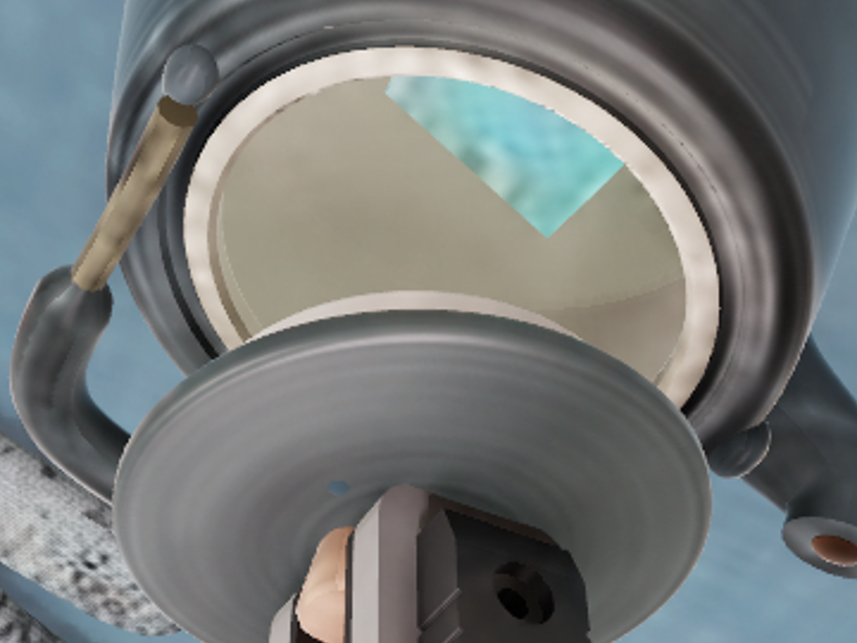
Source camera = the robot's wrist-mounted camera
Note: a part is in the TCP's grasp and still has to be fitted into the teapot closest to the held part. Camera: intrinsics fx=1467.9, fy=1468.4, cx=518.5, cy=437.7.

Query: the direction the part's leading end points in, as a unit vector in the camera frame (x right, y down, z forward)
[-0.06, -0.76, 0.65]
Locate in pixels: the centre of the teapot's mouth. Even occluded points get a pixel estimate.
(446, 293)
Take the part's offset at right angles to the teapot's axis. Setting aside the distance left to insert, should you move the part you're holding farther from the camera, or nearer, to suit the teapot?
Nearer
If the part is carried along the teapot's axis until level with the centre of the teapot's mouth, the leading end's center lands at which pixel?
(441, 370)
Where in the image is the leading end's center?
(415, 448)
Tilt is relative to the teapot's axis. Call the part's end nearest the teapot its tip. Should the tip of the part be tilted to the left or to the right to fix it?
The tip should be tilted to the right.
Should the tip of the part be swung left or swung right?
It should be swung right.
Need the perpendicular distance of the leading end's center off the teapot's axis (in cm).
1.15
